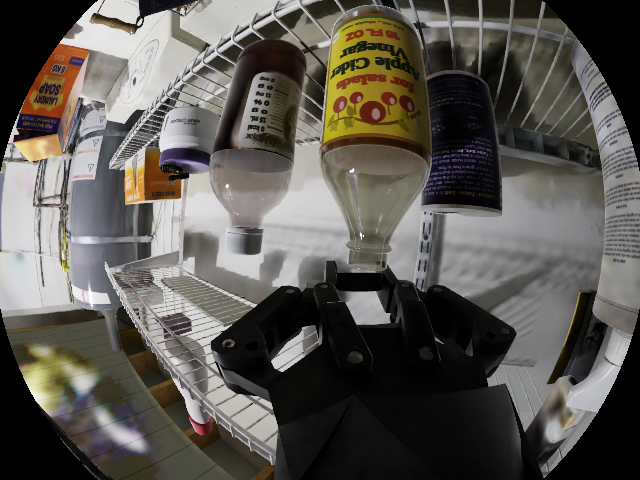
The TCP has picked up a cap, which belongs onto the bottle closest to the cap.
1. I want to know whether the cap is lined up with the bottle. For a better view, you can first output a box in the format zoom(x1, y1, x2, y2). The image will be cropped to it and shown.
zoom(310, 220, 410, 320)
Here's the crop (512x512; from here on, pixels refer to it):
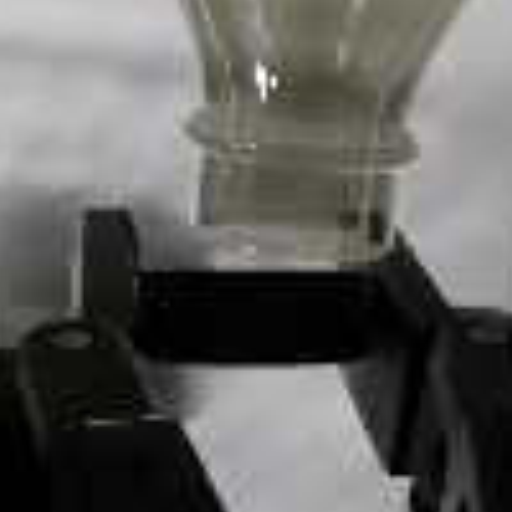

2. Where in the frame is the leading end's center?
[254, 271]

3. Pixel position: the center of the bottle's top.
[289, 241]

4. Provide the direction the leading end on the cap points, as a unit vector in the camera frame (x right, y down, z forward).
[0.02, -0.99, 0.17]

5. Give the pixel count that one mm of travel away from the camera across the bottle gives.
1.4

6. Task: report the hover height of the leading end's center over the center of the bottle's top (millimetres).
6.2 mm

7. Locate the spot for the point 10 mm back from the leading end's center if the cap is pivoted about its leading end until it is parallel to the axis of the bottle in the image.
[245, 345]

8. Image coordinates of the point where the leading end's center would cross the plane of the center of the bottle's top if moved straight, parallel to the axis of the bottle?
[260, 225]

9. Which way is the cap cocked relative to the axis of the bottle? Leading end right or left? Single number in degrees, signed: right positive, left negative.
-7

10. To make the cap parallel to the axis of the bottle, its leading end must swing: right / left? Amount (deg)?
right, 7°

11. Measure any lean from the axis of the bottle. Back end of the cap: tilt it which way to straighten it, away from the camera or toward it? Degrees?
Away from the camera, 13°

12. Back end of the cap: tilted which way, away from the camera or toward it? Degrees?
Toward the camera, 13°

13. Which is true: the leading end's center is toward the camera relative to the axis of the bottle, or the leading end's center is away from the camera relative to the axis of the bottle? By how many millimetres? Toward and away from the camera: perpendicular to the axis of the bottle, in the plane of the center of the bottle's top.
Can't tell exactly from this view: probably between 3.0 mm toward and 13.0 mm away. I'd look again from closer, or from another side.

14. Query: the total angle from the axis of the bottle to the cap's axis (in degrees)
14°
